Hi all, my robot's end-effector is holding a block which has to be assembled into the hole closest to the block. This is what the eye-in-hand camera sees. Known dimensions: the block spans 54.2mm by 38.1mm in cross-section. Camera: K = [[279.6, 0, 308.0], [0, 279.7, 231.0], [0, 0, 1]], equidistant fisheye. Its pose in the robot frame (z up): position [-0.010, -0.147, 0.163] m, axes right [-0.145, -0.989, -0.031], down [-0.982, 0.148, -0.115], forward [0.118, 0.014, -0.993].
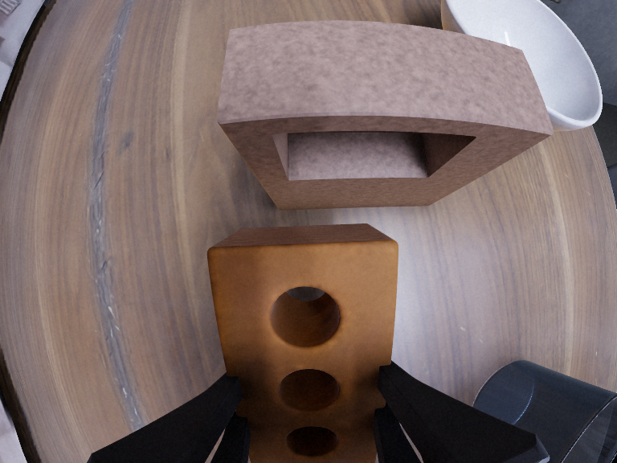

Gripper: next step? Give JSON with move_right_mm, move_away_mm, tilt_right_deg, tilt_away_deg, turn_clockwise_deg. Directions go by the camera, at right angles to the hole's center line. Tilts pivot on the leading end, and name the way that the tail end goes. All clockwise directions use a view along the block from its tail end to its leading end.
{"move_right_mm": 23.3, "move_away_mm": -7.5, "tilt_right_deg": 1, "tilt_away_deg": -16, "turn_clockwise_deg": -1}
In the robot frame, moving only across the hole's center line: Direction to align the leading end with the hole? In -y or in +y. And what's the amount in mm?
-y, 22.5 mm
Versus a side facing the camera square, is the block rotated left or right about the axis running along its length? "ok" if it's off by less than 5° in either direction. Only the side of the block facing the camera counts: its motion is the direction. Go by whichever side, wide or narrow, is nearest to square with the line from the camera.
ok
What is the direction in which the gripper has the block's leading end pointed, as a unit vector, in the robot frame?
[0.96, -0.11, 0.27]
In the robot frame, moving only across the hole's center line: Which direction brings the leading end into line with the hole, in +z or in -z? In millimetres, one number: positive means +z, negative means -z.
9.3
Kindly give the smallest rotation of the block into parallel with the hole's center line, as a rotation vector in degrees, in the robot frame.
[2, 15, 0]
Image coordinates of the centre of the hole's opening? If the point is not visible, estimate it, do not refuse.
[369, 159]
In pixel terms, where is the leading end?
[302, 233]
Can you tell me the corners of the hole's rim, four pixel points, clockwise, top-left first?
[271, 134], [477, 136], [427, 177], [288, 180]
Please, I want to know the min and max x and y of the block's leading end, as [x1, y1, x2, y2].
[205, 222, 399, 247]
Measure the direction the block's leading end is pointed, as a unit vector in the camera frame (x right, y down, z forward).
[-0.04, -0.99, -0.15]
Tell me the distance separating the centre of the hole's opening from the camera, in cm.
9.1 cm
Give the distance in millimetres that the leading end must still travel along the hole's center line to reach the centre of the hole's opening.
21.8 mm
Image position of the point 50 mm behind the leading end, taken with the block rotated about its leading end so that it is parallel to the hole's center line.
[307, 377]
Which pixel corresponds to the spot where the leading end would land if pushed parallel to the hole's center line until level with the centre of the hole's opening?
[300, 170]
